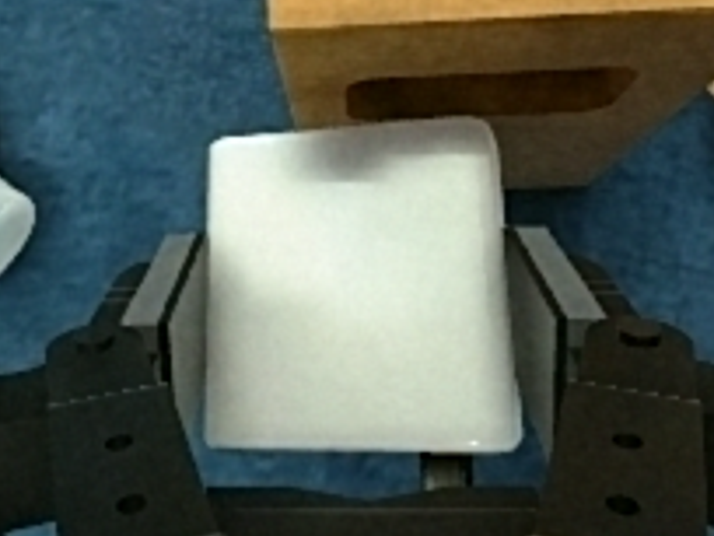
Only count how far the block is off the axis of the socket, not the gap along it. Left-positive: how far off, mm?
24.0 mm
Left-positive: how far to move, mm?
-24.0 mm
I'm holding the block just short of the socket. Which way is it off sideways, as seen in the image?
Left.
